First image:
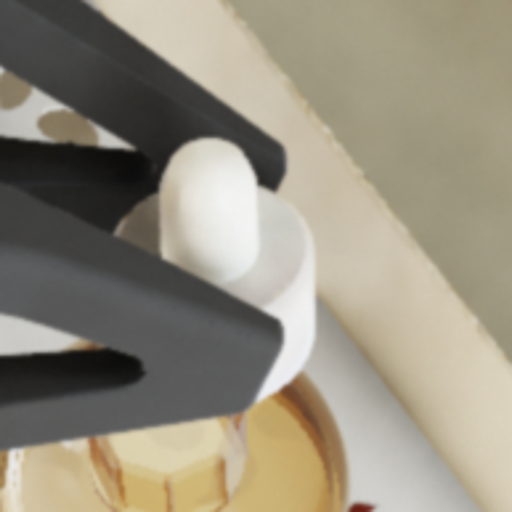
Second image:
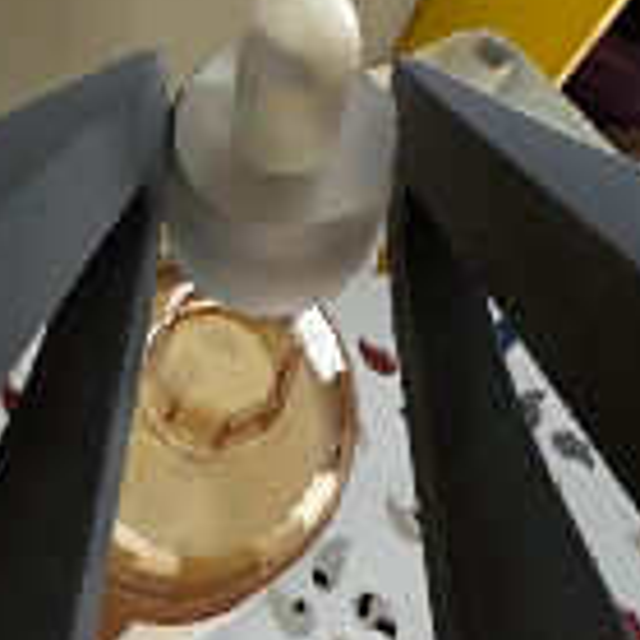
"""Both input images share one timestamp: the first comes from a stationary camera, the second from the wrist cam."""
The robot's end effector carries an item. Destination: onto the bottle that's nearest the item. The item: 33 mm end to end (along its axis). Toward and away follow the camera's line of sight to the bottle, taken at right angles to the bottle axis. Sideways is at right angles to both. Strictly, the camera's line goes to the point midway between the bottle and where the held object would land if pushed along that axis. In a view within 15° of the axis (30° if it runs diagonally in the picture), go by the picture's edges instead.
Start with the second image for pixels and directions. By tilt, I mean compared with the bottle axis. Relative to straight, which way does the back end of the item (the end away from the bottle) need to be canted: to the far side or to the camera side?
Far side

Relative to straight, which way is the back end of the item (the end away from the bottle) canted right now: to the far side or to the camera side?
Camera side

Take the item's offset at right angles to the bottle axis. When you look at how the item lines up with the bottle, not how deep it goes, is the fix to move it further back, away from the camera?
No

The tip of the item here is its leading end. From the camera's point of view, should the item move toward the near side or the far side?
Toward the near side.

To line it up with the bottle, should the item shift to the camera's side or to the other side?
the camera's side

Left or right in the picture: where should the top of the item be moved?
Right
